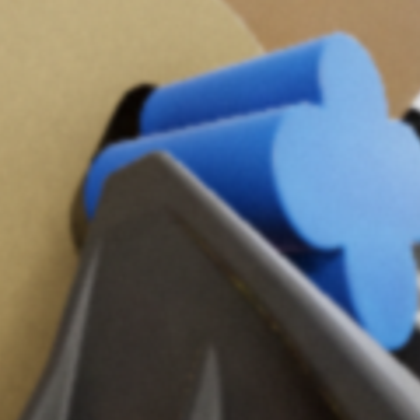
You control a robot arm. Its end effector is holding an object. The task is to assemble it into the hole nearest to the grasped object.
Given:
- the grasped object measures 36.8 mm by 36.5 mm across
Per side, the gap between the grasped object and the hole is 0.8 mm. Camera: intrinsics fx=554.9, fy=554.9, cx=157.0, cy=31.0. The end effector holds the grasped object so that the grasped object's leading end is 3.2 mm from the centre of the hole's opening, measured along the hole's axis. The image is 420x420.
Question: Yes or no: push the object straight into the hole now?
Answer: No. Roll the object 15° counterclockwise, as seen from its tail end. Then push it straight in.
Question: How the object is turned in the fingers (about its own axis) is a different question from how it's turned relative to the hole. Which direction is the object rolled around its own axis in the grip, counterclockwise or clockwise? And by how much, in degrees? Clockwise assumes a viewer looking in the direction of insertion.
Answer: 24° clockwise
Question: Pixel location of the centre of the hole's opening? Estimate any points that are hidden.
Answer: (166, 198)
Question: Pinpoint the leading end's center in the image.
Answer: (178, 196)
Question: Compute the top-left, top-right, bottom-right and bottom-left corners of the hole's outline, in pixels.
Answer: (137, 64), (247, 166), (197, 342), (50, 243)
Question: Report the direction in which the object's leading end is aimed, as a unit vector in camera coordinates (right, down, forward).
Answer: [-0.66, 0.28, 0.70]
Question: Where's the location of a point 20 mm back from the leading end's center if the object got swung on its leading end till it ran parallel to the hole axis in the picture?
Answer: (261, 190)
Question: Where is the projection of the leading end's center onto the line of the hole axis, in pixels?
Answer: (177, 197)
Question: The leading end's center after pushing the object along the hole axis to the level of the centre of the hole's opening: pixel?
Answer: (167, 197)
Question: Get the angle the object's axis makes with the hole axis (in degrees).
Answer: 1
